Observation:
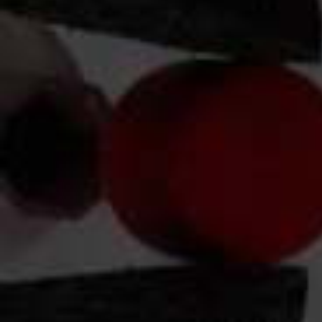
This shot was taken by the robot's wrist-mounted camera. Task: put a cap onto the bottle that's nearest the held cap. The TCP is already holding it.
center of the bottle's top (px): (60, 149)
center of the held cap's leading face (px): (192, 160)
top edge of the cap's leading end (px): (205, 61)
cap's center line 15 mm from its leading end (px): (267, 163)
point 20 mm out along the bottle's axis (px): (150, 163)
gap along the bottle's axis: 24.5 mm
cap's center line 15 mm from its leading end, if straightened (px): (269, 172)
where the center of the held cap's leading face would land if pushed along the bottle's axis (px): (79, 143)

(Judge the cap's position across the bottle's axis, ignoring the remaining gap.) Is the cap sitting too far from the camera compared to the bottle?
Yes

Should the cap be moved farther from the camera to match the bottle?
No
